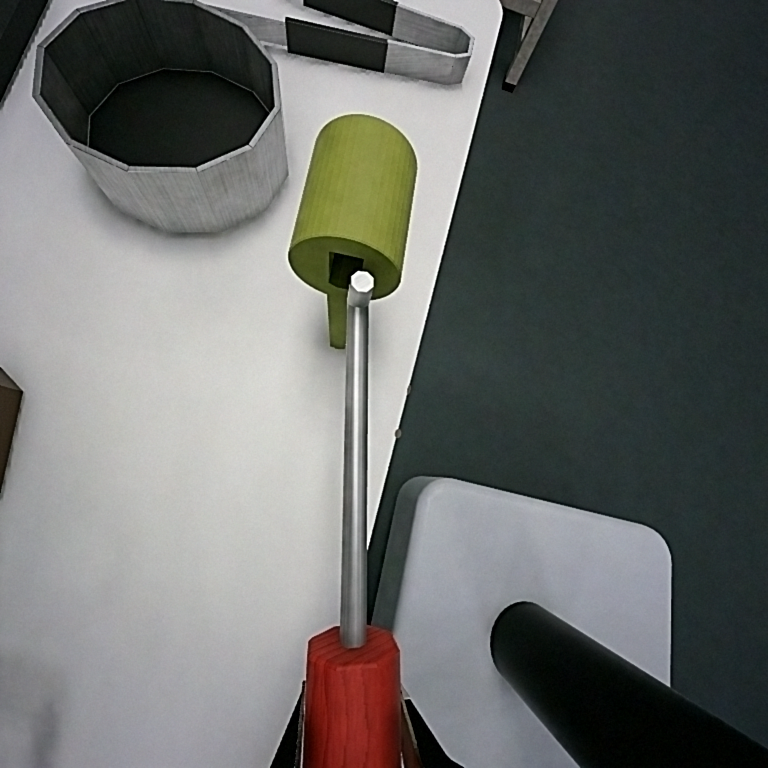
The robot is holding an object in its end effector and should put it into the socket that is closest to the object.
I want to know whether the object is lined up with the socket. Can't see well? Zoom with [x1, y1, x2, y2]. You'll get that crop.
[280, 200, 550, 470]
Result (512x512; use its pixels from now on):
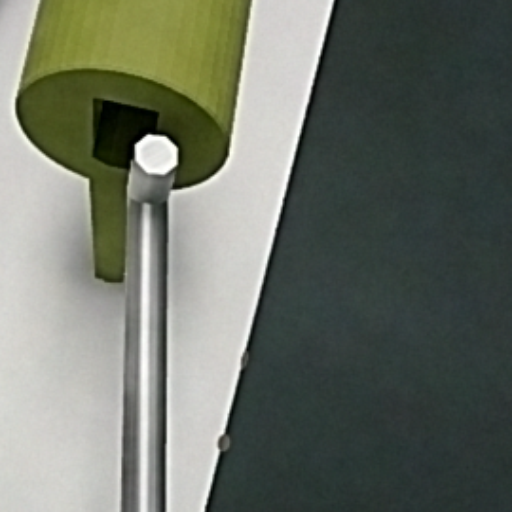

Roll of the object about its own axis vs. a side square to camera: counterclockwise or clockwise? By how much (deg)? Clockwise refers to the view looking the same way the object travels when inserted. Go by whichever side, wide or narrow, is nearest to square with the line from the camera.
Clockwise, 5 degrees

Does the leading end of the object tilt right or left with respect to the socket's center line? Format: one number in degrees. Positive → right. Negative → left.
-9

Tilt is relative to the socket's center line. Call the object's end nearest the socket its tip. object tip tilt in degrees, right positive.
-9

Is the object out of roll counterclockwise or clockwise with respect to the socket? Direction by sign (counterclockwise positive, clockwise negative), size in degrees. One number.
0

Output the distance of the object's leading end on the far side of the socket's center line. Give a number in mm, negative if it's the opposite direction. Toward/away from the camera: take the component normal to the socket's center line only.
-4.6

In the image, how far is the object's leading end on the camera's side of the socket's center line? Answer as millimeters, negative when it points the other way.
4.6
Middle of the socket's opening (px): (122, 139)
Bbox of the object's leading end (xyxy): [129, 133, 174, 185]
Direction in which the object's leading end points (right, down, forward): [0.00, -0.97, 0.24]
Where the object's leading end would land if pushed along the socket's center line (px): (156, 132)
